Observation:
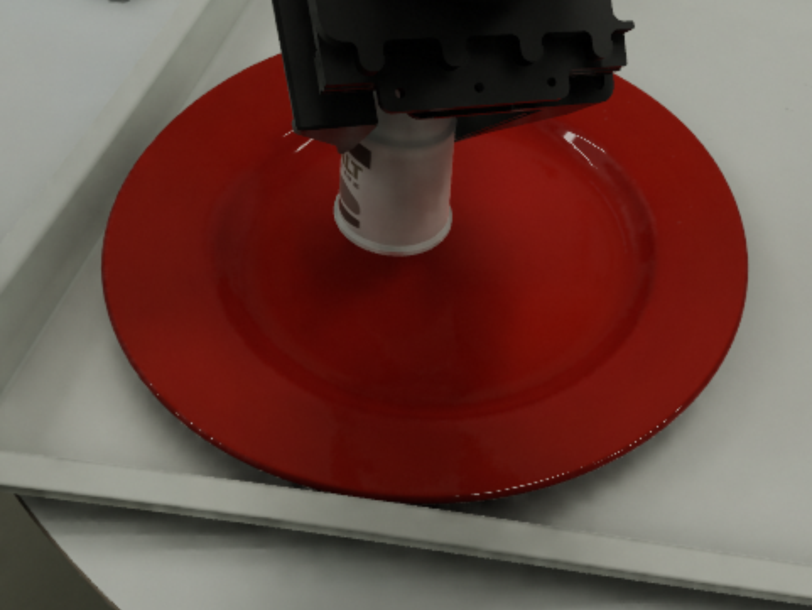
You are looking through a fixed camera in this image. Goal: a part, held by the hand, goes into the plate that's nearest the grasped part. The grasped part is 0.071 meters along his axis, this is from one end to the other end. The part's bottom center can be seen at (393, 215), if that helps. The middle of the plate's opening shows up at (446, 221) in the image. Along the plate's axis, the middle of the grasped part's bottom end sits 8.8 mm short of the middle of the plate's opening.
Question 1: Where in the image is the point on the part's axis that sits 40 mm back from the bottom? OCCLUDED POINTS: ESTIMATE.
(399, 131)
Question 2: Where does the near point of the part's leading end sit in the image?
(394, 256)
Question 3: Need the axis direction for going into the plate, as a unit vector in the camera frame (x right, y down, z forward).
[-0.09, 0.60, 0.80]
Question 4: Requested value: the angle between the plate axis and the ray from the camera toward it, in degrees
45.5°
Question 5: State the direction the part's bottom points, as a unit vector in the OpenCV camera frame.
[-0.20, 0.62, 0.76]
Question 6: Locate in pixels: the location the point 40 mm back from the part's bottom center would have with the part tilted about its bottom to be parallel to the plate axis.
(386, 132)
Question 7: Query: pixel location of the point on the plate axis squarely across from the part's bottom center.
(446, 205)
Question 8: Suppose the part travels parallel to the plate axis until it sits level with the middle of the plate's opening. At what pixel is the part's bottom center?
(395, 231)
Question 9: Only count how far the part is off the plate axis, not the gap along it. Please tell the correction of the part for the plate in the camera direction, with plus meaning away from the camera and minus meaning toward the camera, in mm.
+5 mm
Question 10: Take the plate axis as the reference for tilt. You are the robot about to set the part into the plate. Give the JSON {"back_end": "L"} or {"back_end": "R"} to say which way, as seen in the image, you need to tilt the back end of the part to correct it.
{"back_end": "L"}
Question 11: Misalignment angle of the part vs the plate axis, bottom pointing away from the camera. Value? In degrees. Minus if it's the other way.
-1.3
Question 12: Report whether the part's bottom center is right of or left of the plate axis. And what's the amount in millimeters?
left, 21 mm
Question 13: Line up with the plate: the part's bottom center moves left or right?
right
